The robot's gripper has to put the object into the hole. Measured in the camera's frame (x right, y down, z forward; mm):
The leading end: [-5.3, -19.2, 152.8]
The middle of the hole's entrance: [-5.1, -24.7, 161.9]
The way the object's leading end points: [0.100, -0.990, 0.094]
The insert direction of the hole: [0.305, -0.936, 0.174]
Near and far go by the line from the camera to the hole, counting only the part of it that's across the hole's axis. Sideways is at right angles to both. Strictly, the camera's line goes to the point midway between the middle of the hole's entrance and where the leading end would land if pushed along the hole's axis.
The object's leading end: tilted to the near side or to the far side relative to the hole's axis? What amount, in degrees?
Near side, 3.5°
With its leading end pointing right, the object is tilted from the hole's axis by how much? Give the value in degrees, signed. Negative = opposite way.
-12.5
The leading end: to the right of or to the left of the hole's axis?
Right
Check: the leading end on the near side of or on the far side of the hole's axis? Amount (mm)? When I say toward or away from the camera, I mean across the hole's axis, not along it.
Near side, 8.2 mm
